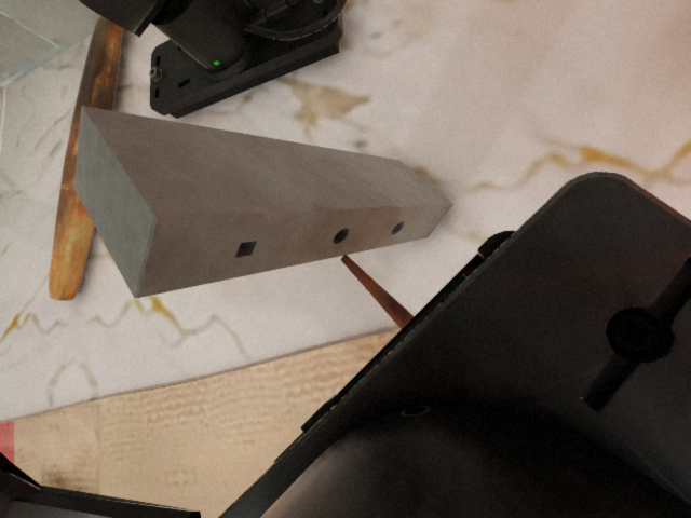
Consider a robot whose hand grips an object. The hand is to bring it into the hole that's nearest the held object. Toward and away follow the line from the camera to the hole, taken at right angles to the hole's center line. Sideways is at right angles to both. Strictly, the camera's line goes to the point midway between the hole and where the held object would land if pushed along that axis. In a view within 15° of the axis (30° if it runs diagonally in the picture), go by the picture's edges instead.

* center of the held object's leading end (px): (342, 256)
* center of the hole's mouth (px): (341, 236)
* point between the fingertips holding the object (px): (481, 396)
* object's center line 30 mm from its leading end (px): (393, 308)
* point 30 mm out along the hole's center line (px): (390, 287)
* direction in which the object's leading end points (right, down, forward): [-0.68, -0.70, 0.22]
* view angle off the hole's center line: 64°
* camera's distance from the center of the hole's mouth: 14.4 cm
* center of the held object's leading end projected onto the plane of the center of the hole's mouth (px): (334, 248)
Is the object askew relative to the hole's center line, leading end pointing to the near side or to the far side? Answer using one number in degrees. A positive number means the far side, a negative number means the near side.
-10
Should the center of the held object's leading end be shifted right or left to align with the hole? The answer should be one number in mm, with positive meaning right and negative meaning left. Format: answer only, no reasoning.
5.4
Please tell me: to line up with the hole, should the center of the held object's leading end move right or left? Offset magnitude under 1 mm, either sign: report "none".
right
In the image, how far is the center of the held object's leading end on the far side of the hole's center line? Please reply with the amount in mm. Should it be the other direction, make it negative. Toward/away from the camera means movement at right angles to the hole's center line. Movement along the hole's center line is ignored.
4.4
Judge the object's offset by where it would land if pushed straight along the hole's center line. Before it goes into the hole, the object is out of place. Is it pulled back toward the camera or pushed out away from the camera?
Pushed out
